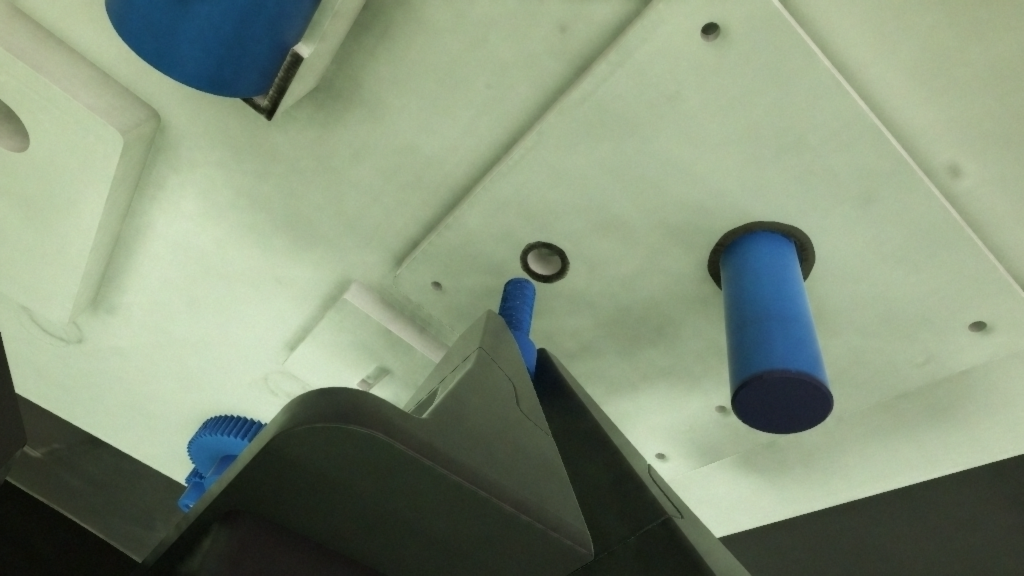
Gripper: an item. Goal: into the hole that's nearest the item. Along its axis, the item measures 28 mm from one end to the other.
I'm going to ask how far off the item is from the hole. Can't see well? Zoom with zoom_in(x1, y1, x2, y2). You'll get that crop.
zoom_in(450, 220, 610, 380)
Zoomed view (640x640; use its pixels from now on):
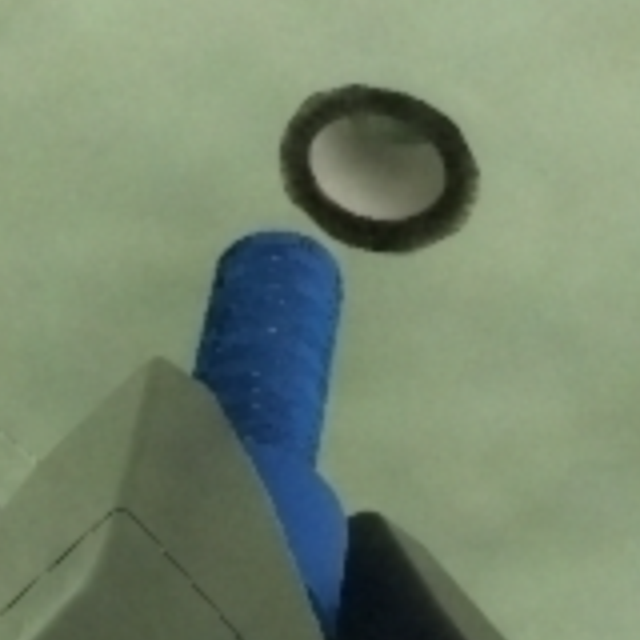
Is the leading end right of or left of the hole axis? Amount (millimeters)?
Left, 3.6 mm
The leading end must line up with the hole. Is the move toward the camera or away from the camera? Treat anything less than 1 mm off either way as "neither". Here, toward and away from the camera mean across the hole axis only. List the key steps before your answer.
Leading end at (279, 280), hole at (376, 171)
Gap along the axis ≈ 7.8 mm
Pushed straight in, it lands at (305, 202)
Its miss has a component of 51.3 px away from the camera
Scale that way ≈ 12.36 px/mm
Offset = 51.3 / 12.36 = 4.2 mm
Answer: Toward
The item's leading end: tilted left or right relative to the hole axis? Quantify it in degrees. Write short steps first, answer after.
Leading end at (279, 280)
10 mm back along its center line: (258, 391)
If it were straight, that would be at (242, 389)
The difference has a component of 16.1 px right
At about 17.36 px/mm, that's 16.1 / 17.36 = 0.9 mm
Its rear end leans asin(0.9 / 10) = 5° that way, so its leading end points left
Answer: Left, 5°
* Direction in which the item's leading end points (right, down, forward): [0.13, -0.64, 0.76]
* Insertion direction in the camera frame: [0.23, -0.63, 0.74]
